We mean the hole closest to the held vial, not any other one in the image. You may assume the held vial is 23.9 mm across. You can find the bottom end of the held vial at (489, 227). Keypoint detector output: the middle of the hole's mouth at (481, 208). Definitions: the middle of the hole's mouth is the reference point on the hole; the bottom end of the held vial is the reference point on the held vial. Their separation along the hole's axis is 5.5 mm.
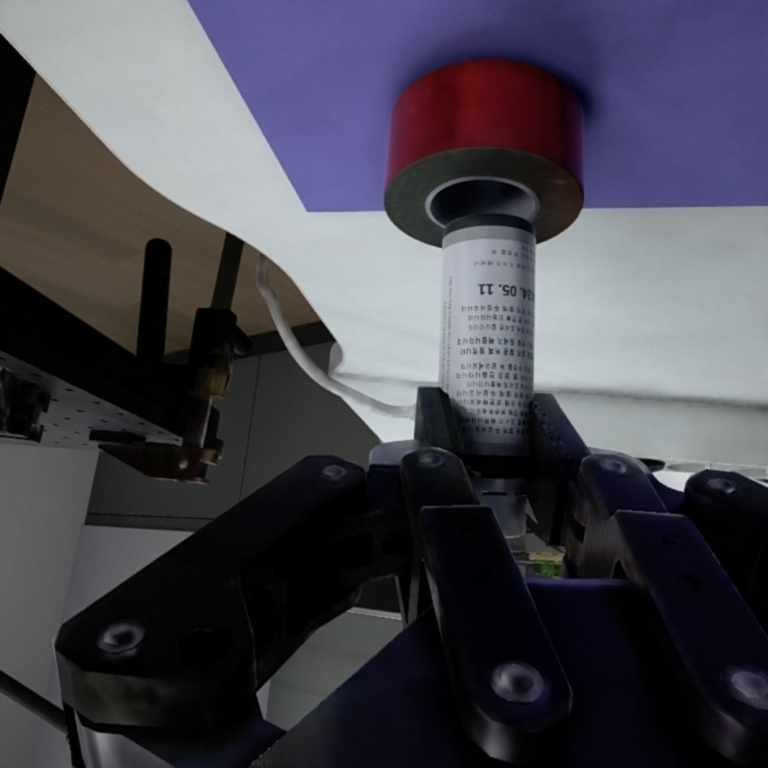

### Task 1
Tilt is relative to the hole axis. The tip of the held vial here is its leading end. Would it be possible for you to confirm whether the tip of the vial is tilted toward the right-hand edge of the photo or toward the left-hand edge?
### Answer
It is tilted toward the left-hand edge.
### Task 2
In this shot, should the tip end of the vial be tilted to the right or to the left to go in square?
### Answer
It should be tilted to the right.
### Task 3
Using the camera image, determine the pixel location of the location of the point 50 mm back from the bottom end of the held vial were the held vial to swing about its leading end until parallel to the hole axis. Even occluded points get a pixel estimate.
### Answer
(479, 414)
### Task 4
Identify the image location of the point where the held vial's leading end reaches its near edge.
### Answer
(490, 210)
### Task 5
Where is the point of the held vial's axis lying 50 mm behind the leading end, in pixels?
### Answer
(484, 419)
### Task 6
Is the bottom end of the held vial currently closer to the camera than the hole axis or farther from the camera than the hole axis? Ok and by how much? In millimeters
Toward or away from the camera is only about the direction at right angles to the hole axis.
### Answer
closer, 0.1 mm
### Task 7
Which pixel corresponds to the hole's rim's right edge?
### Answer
(534, 209)
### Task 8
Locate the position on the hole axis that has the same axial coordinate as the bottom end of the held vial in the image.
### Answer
(480, 227)
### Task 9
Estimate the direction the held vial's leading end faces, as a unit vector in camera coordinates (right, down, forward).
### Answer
[0.04, -0.99, 0.11]
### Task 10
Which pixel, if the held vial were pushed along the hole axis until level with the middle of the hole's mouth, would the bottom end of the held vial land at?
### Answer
(489, 208)
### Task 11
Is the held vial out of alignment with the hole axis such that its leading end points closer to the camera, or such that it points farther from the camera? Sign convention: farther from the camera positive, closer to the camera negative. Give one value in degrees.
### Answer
-9
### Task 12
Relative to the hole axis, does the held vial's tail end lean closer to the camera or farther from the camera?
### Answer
farther
